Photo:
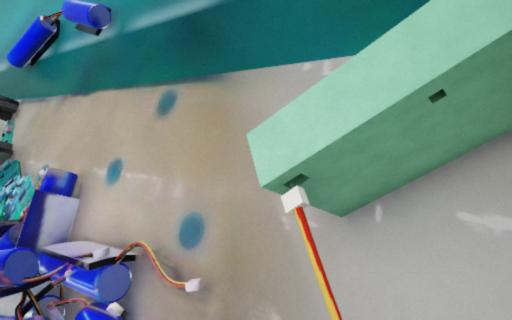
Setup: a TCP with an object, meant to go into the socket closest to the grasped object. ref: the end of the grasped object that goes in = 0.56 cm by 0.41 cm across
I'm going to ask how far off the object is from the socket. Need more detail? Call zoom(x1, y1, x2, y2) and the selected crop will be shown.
zoom(200, 130, 390, 320)
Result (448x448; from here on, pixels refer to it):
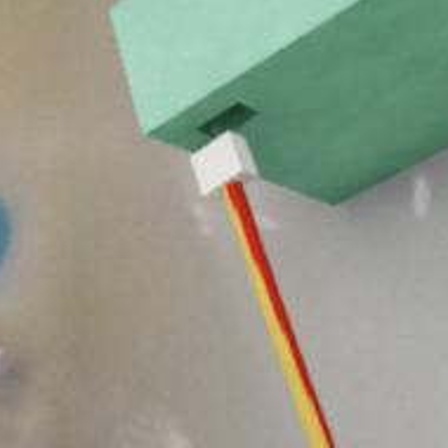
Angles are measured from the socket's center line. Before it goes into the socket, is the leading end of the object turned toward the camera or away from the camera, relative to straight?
away
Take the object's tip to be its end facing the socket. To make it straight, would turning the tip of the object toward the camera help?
Yes
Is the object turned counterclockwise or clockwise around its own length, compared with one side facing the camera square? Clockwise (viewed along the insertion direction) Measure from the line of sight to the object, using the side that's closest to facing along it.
counterclockwise
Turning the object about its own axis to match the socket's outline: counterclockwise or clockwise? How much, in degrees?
3° clockwise
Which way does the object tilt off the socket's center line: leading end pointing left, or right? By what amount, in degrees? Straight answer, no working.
2° right
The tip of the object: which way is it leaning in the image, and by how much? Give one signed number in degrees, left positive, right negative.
-2°
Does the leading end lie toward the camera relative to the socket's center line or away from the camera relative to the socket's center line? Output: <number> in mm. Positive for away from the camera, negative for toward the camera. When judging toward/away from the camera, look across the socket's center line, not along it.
-2.6
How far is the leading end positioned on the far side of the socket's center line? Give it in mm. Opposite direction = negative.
-2.6
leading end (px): [218, 147]
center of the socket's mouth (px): [228, 121]
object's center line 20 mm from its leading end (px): [265, 315]
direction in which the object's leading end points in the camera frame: [-0.17, -0.76, 0.63]
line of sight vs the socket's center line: 63°
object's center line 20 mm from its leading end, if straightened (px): [274, 321]
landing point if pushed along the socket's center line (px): [209, 115]
